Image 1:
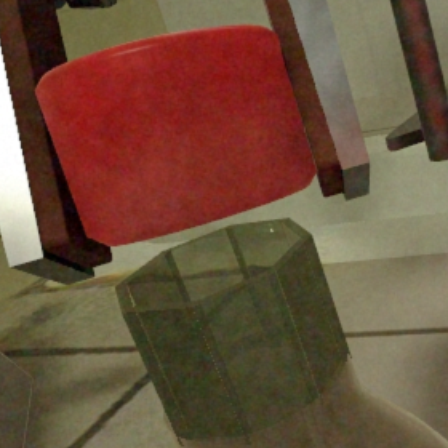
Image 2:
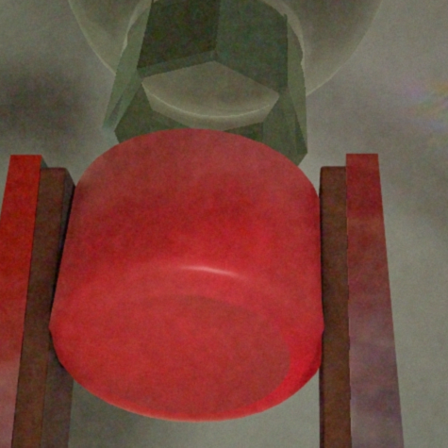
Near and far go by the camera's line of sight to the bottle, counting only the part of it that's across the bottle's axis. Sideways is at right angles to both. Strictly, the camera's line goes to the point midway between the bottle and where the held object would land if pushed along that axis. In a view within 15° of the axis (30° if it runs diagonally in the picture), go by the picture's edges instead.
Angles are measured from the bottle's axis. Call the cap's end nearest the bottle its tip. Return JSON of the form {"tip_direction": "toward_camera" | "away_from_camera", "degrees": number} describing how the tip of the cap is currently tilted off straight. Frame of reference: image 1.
{"tip_direction": "toward_camera", "degrees": 11}

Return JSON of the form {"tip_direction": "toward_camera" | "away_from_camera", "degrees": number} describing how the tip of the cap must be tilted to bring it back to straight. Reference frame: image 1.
{"tip_direction": "away_from_camera", "degrees": 11}

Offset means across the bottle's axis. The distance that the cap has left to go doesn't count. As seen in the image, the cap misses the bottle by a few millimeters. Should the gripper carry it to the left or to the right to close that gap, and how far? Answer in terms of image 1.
To the left, 2.1 mm

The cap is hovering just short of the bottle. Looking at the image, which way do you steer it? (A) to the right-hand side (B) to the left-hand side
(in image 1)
B

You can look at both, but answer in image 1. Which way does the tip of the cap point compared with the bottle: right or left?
Left

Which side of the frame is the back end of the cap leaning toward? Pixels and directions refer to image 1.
Right

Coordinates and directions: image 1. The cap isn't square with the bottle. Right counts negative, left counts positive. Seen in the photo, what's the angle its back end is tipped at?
-2°

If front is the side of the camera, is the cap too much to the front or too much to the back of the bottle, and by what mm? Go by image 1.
Too much to the back, 7.1 mm.

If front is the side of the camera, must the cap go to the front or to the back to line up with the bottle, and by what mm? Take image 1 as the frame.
To the front, 7.1 mm.
